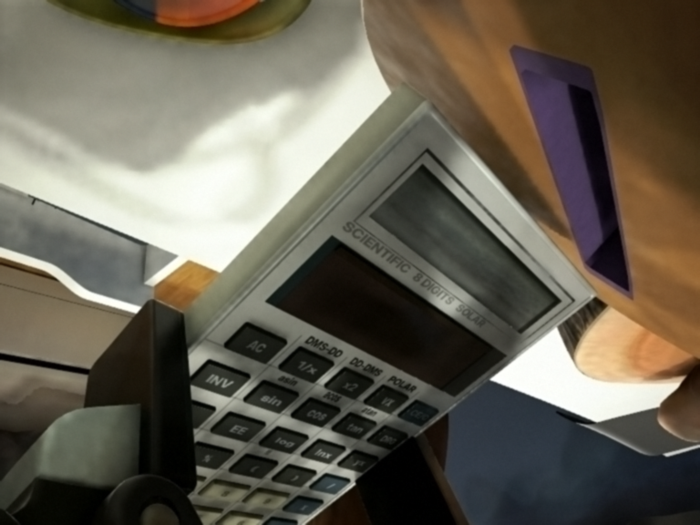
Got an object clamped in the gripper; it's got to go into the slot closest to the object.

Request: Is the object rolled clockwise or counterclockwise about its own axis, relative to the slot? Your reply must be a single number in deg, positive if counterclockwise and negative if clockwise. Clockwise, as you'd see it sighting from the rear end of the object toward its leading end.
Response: 10

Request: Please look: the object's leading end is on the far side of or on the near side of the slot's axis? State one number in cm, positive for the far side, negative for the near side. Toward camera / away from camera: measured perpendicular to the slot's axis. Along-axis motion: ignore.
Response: -0.3

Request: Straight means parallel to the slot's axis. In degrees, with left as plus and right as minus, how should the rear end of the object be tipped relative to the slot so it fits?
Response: -7°

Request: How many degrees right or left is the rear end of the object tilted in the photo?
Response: 7° left.

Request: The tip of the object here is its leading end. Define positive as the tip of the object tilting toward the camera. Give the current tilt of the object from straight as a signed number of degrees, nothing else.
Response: 13

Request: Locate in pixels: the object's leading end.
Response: [519, 204]

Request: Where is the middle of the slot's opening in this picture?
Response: [588, 206]

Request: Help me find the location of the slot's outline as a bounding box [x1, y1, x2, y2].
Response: [518, 65, 631, 293]

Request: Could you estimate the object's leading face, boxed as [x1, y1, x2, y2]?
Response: [402, 74, 600, 294]

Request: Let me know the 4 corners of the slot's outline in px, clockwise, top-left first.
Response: [518, 65], [594, 92], [631, 293], [585, 264]

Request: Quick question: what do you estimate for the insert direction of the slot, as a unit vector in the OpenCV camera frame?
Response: [0.67, -0.74, -0.03]

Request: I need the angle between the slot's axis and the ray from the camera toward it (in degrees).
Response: 71

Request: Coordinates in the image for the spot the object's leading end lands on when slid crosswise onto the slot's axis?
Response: [557, 240]

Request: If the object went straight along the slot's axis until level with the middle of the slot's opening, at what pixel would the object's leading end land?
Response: [550, 170]

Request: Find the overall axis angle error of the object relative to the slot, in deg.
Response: 14
